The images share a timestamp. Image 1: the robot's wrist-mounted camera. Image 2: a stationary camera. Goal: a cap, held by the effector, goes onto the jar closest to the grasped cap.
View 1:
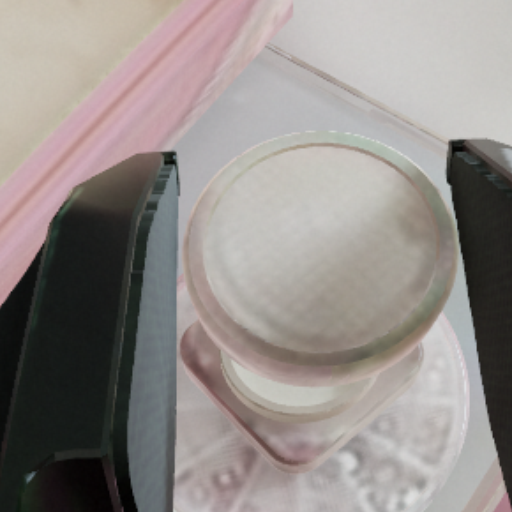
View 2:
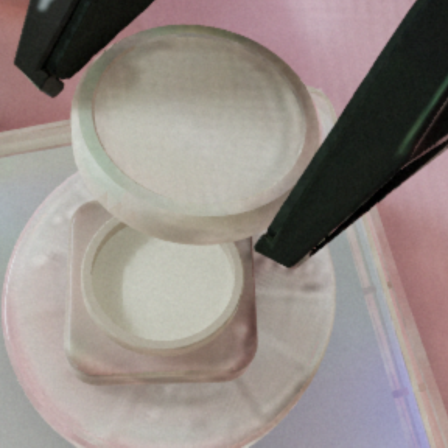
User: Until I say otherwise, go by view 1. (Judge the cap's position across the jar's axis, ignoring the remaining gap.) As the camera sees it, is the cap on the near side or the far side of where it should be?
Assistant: the near side
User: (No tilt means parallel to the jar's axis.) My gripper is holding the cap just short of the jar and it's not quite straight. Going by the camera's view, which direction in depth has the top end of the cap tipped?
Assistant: Toward the camera
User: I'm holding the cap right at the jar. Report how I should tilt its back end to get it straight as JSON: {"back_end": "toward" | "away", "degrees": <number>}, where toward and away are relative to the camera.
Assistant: {"back_end": "away", "degrees": 5}
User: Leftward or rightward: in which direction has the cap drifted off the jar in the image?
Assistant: Rightward
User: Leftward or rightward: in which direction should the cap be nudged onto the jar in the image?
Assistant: Leftward
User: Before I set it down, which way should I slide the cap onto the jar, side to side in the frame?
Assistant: Left
